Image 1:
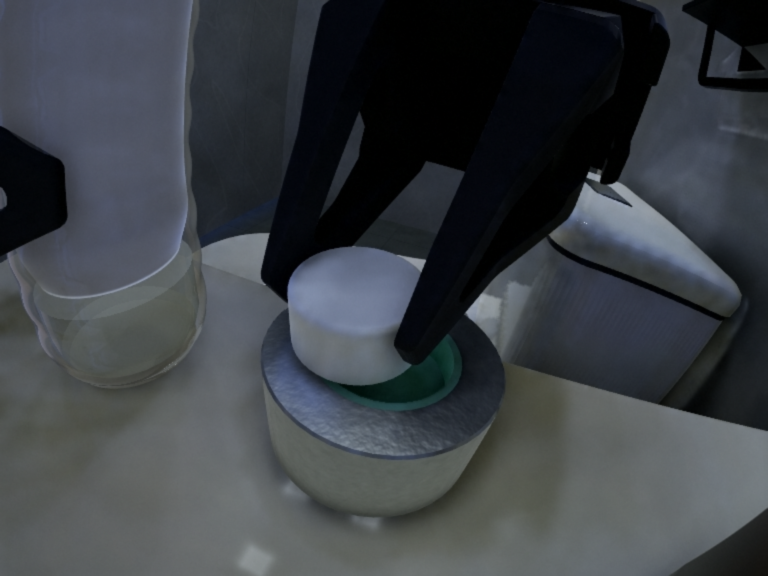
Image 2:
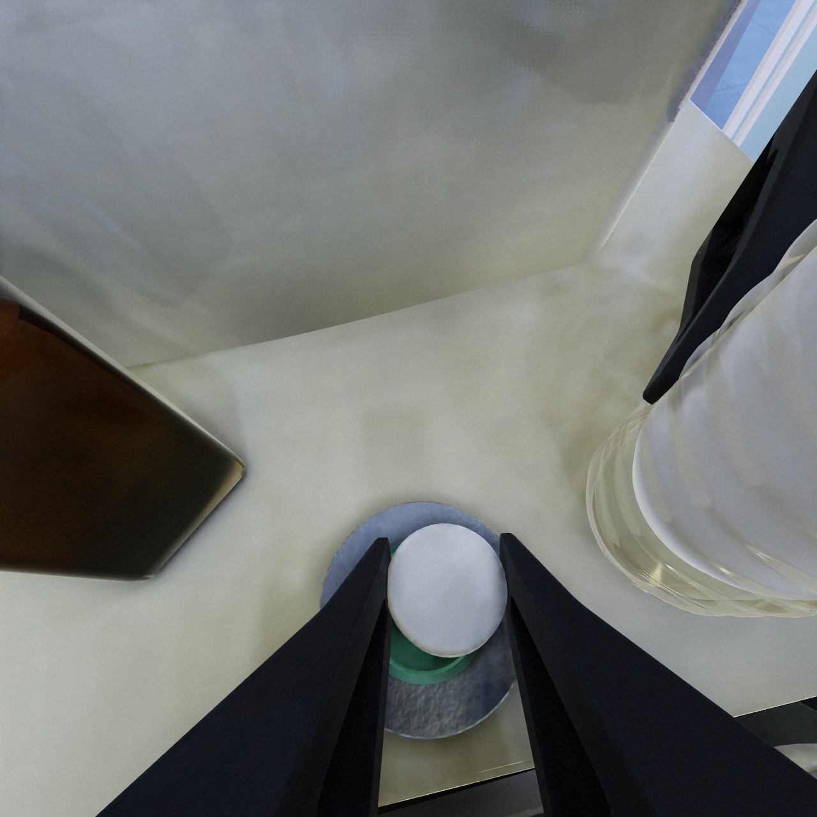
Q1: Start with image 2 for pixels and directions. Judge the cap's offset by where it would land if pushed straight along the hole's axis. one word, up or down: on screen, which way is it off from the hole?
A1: up
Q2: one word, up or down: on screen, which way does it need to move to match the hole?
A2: down
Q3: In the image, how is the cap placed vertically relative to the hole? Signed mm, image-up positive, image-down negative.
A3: +3.3 mm
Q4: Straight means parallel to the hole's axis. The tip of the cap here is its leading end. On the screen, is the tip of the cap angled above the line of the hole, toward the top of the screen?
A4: No
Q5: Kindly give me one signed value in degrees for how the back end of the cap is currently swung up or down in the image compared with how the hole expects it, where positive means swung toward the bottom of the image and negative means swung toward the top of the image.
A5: -6.0°
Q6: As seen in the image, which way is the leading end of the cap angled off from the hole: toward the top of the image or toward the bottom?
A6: bottom
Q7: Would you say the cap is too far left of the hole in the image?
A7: No
